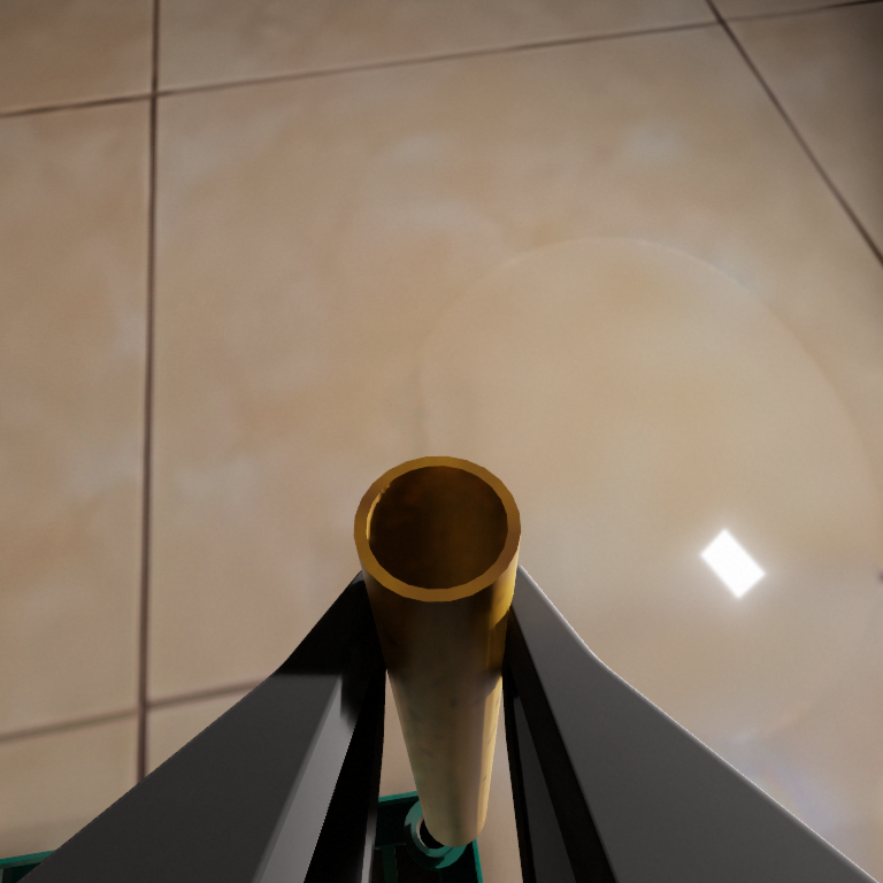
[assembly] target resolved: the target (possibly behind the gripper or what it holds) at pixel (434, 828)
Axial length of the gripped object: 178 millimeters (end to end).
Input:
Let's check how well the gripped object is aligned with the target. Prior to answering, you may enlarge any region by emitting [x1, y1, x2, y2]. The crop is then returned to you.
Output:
[400, 740, 530, 870]
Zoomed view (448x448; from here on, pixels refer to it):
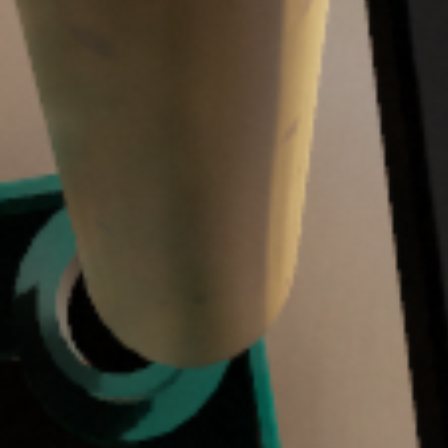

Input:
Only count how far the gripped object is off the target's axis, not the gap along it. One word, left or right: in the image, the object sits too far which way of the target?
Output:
right

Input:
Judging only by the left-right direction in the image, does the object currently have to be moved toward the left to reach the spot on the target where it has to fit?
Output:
Yes

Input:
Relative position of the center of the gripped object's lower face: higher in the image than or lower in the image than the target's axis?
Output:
higher

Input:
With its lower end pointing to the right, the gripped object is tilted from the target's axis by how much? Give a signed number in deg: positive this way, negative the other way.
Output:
0.5

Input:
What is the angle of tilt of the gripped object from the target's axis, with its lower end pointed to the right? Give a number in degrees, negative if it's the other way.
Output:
0.5

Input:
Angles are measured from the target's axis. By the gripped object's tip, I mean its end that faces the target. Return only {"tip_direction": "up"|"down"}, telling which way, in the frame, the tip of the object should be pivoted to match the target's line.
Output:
{"tip_direction": "up"}

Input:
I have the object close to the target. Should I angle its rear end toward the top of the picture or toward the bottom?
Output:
Bottom
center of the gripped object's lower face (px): (188, 245)
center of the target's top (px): (118, 302)
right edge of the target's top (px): (201, 302)
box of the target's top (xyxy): [37, 212, 200, 396]
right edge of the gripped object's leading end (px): (296, 245)
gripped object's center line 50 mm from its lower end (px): (180, 119)
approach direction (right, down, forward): [0.02, 0.50, 0.87]

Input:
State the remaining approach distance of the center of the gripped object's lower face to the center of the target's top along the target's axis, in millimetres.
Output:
Hard to tell from nearly end-on: about 9 to 37 mm. A look from the side would settle it.
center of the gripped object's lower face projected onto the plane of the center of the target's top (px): (188, 255)
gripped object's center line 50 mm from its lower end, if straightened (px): (186, 205)
